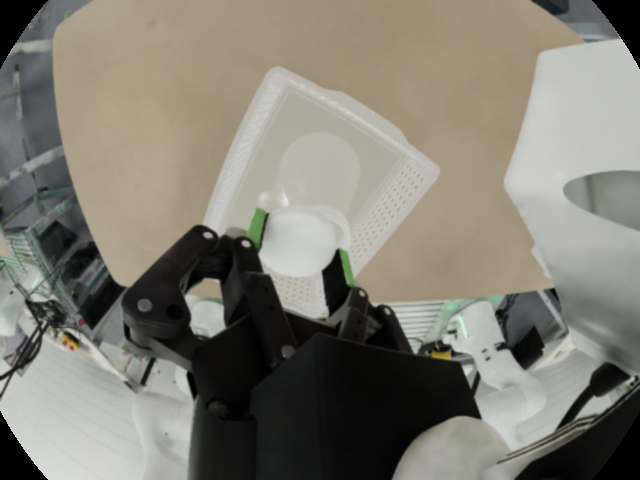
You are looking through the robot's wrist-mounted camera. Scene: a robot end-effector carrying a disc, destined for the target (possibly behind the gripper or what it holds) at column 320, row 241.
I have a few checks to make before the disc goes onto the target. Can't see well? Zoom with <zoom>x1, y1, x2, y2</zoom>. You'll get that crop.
<zoom>220, 160, 400, 340</zoom>
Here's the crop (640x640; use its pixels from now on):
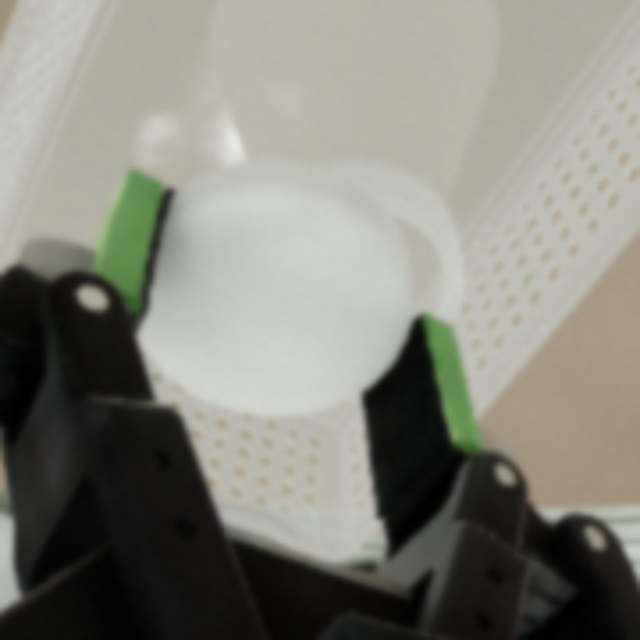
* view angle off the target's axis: 34 degrees
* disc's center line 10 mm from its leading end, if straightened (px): (270, 305)
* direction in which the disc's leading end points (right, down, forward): [-0.03, -0.60, 0.80]
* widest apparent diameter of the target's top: 220 px
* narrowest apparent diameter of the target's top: 181 px
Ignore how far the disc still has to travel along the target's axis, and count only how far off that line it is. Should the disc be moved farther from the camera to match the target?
Yes
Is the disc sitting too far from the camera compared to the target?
No
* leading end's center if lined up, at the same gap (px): (355, 307)
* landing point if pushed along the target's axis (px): (276, 257)
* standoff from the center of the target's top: 0.67 cm
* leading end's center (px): (274, 275)
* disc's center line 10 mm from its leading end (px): (272, 307)
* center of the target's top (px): (355, 289)
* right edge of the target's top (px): (465, 295)
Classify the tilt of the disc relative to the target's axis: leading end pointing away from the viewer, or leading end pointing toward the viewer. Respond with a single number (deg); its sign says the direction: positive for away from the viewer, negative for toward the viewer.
-3
